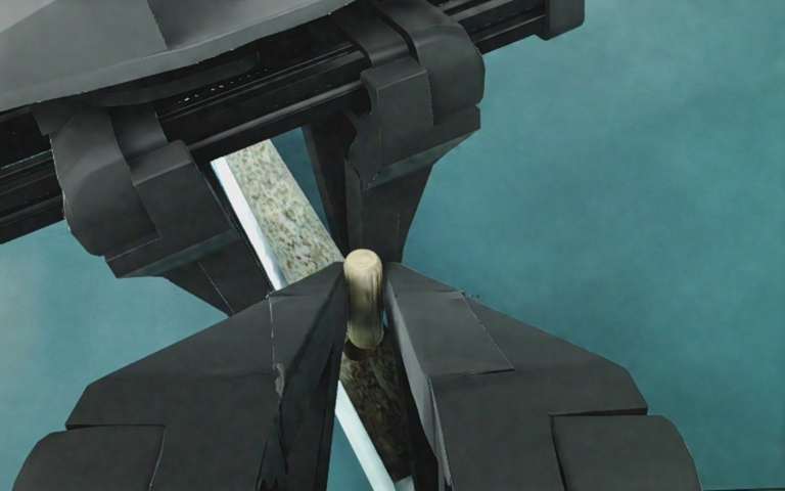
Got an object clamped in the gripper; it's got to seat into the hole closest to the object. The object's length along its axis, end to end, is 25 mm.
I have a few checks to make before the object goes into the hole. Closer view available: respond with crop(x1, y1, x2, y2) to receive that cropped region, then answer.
crop(270, 210, 440, 380)
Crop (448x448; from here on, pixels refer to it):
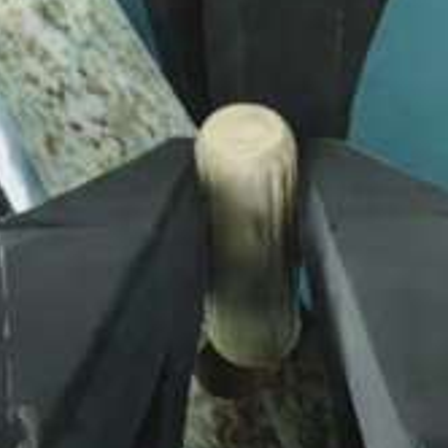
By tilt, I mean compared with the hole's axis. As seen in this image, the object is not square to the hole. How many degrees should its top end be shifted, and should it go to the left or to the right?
8.6 degrees, to the left
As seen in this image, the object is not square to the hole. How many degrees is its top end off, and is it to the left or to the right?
8.6 degrees, to the right
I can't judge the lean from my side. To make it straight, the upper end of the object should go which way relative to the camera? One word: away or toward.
toward
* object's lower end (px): (254, 342)
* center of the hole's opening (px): (238, 359)
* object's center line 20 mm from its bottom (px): (246, 171)
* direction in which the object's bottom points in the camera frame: [0.01, 0.77, 0.64]
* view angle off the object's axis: 43.1°
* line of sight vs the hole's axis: 39.7°
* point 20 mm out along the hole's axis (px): (194, 204)
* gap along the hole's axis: 1.4 mm
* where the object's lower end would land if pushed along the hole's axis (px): (257, 353)
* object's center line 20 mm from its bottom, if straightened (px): (211, 185)
